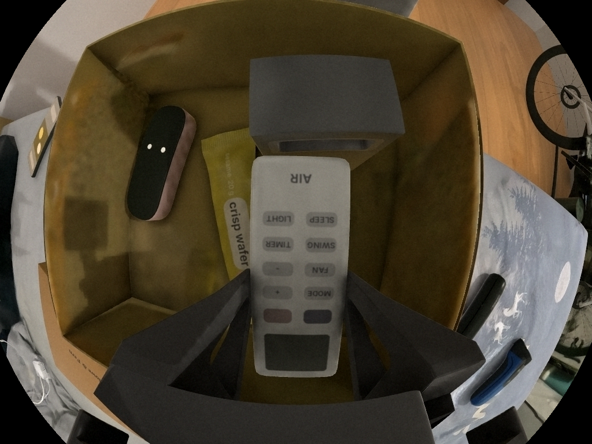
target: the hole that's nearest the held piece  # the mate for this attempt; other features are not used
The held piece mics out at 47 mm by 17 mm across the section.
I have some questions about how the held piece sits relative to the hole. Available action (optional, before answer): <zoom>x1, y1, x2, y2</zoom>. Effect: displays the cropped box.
<zoom>120, 90, 450, 420</zoom>
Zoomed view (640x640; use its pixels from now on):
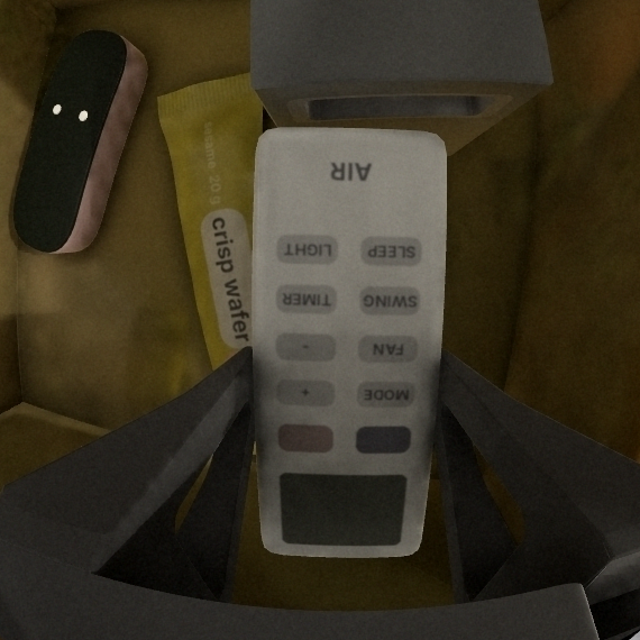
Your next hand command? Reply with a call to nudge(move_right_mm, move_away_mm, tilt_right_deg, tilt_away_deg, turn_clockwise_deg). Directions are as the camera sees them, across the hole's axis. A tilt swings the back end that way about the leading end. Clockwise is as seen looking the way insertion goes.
nudge(13.1, 4.4, 4, 2, 0)
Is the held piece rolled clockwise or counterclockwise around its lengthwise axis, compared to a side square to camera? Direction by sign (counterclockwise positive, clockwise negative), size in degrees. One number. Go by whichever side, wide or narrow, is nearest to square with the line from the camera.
-1
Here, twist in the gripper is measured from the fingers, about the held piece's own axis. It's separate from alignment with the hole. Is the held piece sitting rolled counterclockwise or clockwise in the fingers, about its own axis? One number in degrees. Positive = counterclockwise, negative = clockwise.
1
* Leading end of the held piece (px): (351, 133)
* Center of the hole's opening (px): (399, 107)
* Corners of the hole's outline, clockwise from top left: (303, 100), (499, 96), (477, 116), (309, 121)
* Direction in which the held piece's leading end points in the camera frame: [0.02, -1.00, -0.04]
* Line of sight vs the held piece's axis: 76 degrees
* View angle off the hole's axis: 74 degrees
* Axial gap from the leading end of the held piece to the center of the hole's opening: 7.6 mm
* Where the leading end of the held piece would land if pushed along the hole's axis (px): (349, 105)
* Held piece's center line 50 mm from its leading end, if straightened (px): (362, 327)
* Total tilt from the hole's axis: 5 degrees
